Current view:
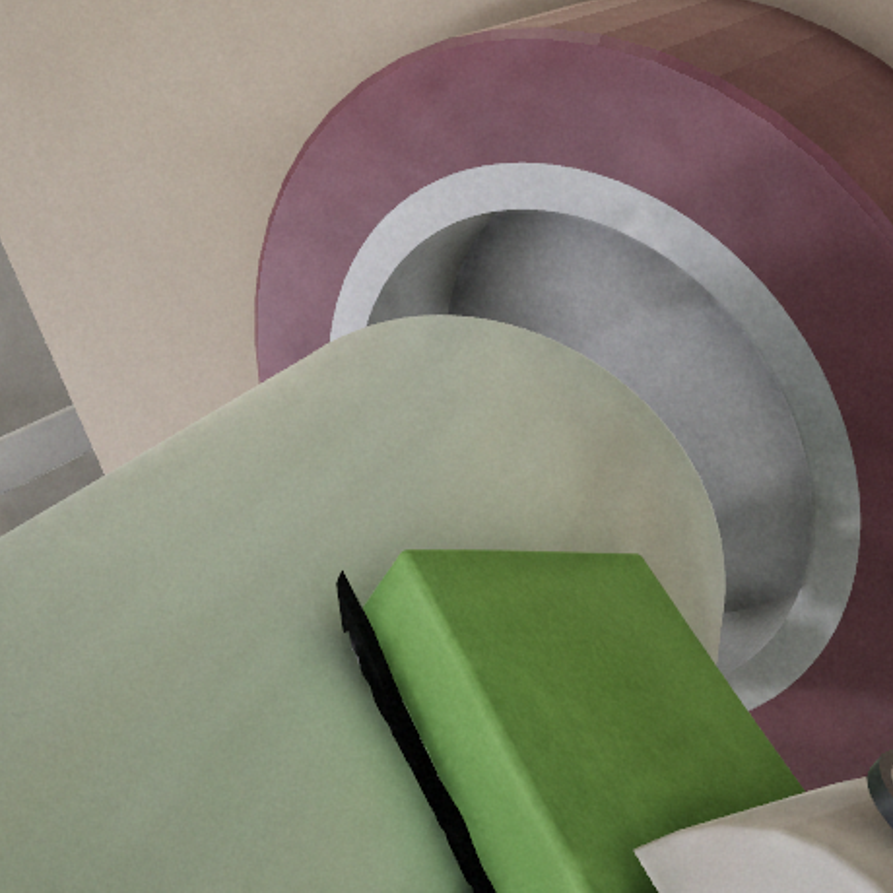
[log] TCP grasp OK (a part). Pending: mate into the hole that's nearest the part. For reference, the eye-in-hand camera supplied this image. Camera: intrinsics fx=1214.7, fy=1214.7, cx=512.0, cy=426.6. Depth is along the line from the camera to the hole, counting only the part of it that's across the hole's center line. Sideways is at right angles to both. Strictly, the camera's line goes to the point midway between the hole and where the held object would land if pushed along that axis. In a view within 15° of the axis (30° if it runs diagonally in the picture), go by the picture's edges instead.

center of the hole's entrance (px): (560, 466)
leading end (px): (473, 550)
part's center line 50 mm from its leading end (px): (309, 803)
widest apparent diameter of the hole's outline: 531 px
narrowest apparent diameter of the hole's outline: 395 px
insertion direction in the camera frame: [0.55, -0.40, 0.73]
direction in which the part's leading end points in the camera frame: [0.28, -0.39, 0.88]
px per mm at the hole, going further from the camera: 5.3
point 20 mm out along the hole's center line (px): (478, 532)
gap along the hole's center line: 18.6 mm
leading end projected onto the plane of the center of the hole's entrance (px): (549, 489)
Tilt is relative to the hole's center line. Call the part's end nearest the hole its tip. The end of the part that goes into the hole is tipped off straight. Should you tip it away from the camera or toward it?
toward
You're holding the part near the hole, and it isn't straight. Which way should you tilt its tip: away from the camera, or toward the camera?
toward
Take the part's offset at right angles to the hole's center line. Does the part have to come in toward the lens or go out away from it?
in
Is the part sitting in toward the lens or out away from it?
out
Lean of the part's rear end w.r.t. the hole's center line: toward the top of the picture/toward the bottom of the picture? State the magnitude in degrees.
down, 10 degrees
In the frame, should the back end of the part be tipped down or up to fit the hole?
up
